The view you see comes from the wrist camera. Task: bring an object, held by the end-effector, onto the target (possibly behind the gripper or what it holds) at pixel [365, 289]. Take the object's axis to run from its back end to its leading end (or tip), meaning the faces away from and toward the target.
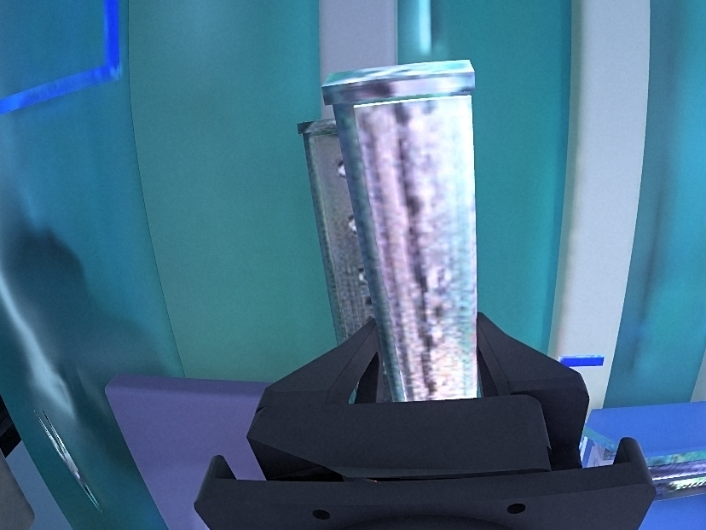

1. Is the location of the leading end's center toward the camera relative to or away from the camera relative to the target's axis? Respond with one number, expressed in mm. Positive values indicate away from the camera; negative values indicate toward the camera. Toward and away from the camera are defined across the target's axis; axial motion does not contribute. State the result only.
-26.7

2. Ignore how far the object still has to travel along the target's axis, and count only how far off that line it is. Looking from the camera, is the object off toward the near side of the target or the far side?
Near side

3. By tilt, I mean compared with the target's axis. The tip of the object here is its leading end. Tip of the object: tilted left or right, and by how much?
Left by 3.7°

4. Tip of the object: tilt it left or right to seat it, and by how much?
Right by 3.7°

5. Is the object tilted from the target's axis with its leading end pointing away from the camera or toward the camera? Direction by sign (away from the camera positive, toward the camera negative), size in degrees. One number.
-18.2

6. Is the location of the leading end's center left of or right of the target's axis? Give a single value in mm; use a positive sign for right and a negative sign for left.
27.8
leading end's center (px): (425, 306)
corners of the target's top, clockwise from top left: (312, 136), (377, 127), (410, 414), (359, 417)
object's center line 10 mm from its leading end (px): (426, 324)
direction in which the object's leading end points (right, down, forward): [0.00, -0.70, 0.72]
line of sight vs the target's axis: 23.3 degrees
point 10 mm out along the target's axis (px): (363, 297)
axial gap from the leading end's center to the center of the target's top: 69.6 mm
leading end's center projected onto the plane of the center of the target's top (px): (424, 251)
